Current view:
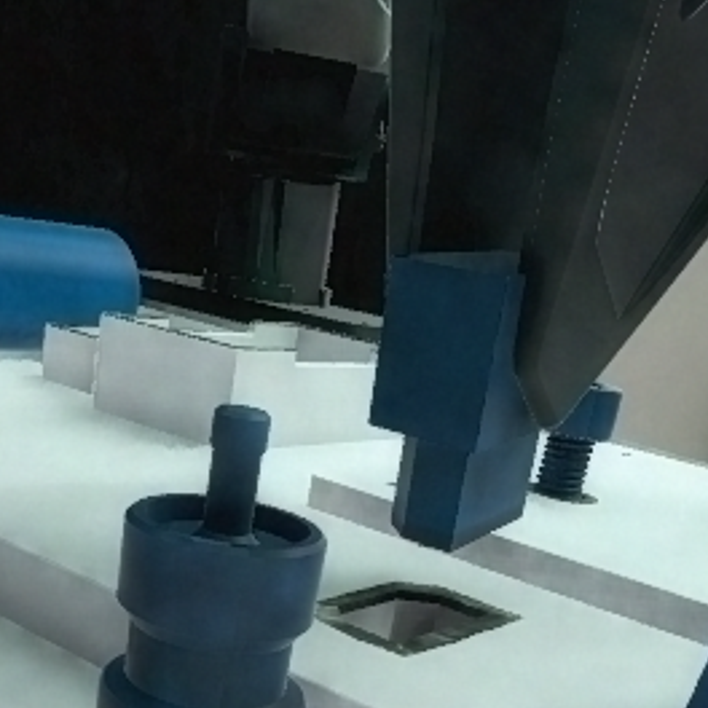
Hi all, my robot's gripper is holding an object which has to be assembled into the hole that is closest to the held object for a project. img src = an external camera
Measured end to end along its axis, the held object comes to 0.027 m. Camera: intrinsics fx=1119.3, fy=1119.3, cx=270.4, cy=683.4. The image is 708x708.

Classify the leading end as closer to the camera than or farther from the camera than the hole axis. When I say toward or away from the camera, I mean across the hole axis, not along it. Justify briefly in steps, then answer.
Leading end at (451, 522), hole at (407, 612)
Gap along the axis ≈ 8.5 mm
Pushed straight in, it lands at (435, 596)
Its miss has a component of 20.8 px farther from the camera
Scale that way ≈ 2.72 px/mm
Offset = 20.8 / 2.72 = 7.6 mm
Answer: farther
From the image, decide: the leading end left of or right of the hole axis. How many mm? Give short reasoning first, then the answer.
Leading end at (451, 522), hole at (407, 612)
Gap along the axis ≈ 8.5 mm
Pushed straight in, it lands at (435, 596)
Its miss has a component of 24.2 px right
Scale that way ≈ 9.31 px/mm
Offset = 24.2 / 9.31 = 2.6 mm
Answer: right, 2.6 mm
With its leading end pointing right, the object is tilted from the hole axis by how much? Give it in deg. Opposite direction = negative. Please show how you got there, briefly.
Leading end at (451, 522)
20 mm back along its center line: (486, 332)
If it were straight, that would be at (492, 331)
The difference has a component of 6.6 px left
At about 10.01 px/mm, that's 6.6 / 10.01 = 0.7 mm
Its tail end leans asin(0.7 / 20) = 2° that way, so its leading end points right
Answer: 2
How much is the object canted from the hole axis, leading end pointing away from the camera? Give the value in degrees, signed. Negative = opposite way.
5
